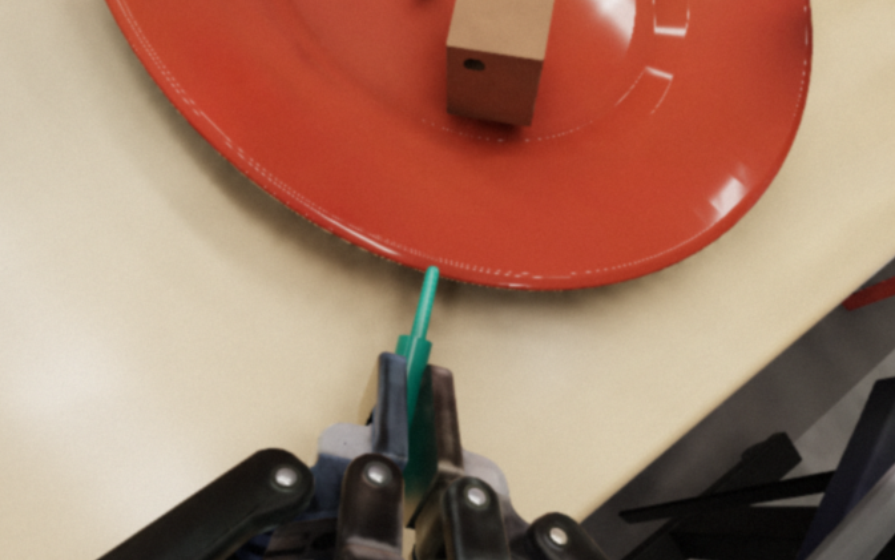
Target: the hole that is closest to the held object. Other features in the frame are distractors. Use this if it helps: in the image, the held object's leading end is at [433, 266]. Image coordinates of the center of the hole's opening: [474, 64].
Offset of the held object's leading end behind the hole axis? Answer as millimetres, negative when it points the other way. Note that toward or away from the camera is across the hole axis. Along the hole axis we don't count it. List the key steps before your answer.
Leading end at [433, 266], hole at [474, 64]
Gap along the axis ≈ 64.5 mm
Pushed straight in, it lands at [473, 74]
Its miss has a component of 9.8 px away from the viewer
Scale that way ≈ 2.04 px/mm
Offset = 9.8 / 2.04 = 4.8 mm
Answer: 4.8
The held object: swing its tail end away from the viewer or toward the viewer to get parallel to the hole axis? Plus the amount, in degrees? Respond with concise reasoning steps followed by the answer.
Leading end at [433, 266]
30 mm back along its center line: [410, 369]
If it were straight, that would be at [412, 369]
The difference has a component of 1.1 px away from the viewer
At about 0.83 px/mm, that's 1.1 / 0.83 = 1.3 mm
Its tail end leans asin(1.3 / 30) = 2° that way, so its leading end points toward the viewer
Answer: Toward, 2°
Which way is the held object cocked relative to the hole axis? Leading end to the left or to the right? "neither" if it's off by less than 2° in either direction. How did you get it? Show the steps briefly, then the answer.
Leading end at [433, 266]
30 mm back along its center line: [410, 369]
If it were straight, that would be at [412, 369]
The difference has a component of 2.2 px to the left
At about 3.72 px/mm, that's 2.2 / 3.72 = 0.6 mm
Its tail end leans asin(0.6 / 30) = 1° that way, so its leading end points to the right
Answer: neither
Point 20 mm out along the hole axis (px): [462, 121]
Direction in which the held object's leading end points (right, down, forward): [0.21, -0.94, 0.26]
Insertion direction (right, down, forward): [0.18, -0.93, 0.30]
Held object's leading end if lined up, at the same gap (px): [433, 260]
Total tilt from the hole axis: 3°
